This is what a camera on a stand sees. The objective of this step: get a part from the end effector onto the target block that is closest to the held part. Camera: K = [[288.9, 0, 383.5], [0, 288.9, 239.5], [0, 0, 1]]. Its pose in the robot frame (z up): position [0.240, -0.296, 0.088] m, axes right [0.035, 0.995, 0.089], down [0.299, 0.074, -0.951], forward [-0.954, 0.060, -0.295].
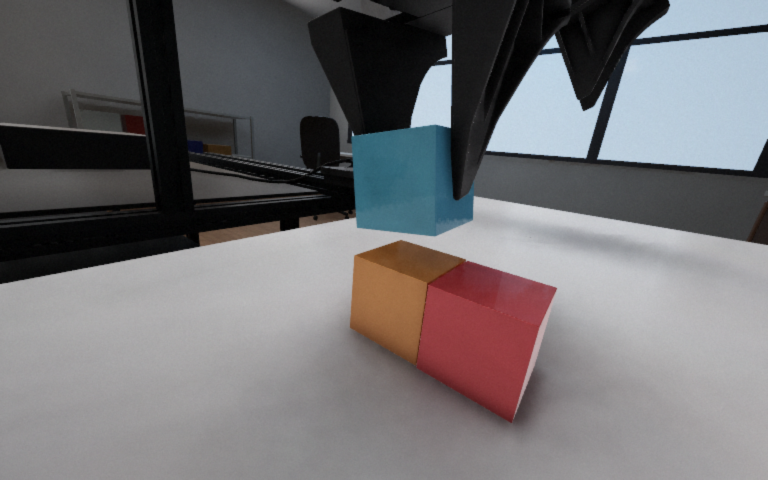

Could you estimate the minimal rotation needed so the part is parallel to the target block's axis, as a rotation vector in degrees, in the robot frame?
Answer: [-7, 4, 0]

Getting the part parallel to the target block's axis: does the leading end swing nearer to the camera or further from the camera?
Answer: further

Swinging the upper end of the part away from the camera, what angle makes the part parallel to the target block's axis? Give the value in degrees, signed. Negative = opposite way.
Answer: -3

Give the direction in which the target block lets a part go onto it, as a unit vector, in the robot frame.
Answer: [0.00, 0.00, -1.00]
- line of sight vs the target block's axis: 70°
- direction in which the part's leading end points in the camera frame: [0.04, 0.97, 0.23]
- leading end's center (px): [416, 224]
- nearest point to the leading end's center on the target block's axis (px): [416, 224]

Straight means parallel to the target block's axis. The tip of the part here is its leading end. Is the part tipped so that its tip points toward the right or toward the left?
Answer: Its tip points toward the right.

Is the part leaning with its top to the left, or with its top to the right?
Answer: Top to the left
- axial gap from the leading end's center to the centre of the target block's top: 16.6 mm

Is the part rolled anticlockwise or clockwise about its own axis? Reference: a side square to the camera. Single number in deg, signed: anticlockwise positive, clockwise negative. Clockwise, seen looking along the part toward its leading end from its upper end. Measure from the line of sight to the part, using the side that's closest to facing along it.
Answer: -30
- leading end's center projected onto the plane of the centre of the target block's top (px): [412, 257]

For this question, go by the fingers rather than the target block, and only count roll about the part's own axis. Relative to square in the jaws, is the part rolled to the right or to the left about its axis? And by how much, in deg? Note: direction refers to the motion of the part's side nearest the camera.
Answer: 0°
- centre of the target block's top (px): [411, 257]
